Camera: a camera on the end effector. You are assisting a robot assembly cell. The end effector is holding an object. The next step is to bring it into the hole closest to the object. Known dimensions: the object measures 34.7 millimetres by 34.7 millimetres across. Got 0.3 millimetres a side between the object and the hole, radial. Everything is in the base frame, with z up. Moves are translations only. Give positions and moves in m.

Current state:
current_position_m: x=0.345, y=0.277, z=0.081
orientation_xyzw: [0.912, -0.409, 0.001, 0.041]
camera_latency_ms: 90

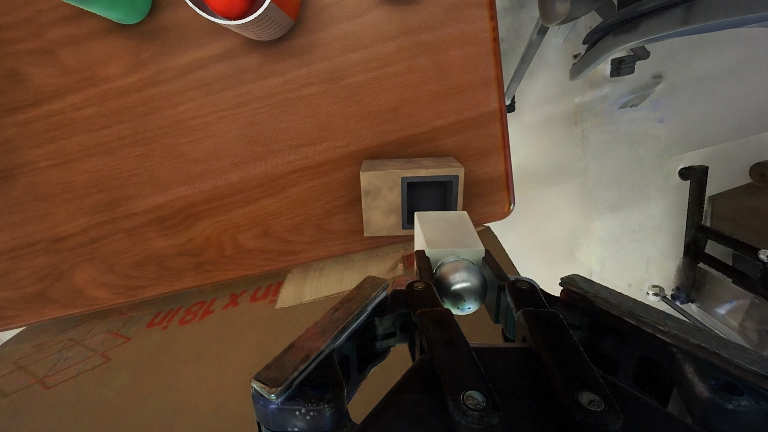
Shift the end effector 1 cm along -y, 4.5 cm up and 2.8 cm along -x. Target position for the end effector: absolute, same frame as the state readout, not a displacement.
x=0.317, y=0.267, z=0.126
